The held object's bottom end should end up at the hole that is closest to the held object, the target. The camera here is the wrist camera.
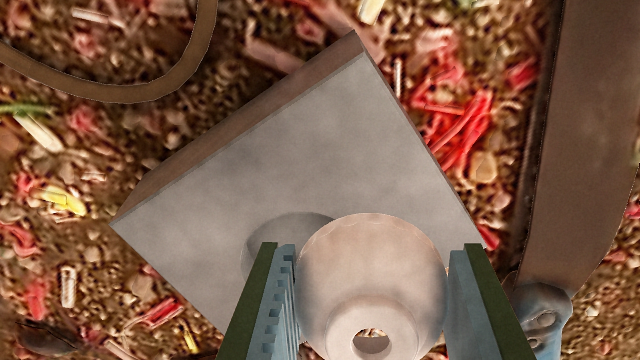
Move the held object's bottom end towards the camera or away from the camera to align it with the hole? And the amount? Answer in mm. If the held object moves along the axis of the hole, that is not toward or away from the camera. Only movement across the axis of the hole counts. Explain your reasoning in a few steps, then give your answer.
Leading end at [368, 280], hole at [302, 265]
Gap along the axis ≈ 27.5 mm
Pushed straight in, it lands at [359, 219]
Its miss has a component of 43.2 px towards the camera
Scale that way ≈ 2.86 px/mm
Offset = 43.2 / 2.86 = 15.1 mm
Answer: Away, 15.1 mm

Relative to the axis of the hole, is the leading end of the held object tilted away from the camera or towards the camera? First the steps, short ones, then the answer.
If it were straight, the held object would be seen about 39° from end-on
It's seen about 32° from end-on
Its tail end leans 39 - 32 = 7° towards the camera, so its leading end points away from the camera
Answer: Away

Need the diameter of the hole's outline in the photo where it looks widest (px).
124 px

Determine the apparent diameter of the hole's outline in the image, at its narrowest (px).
101 px

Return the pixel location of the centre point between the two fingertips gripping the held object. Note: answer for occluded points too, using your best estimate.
[369, 289]

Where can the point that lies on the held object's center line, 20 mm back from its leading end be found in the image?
[370, 335]

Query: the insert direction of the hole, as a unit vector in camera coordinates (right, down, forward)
[-0.01, -0.45, 0.89]

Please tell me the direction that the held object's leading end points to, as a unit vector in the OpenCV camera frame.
[0.08, -0.34, 0.94]
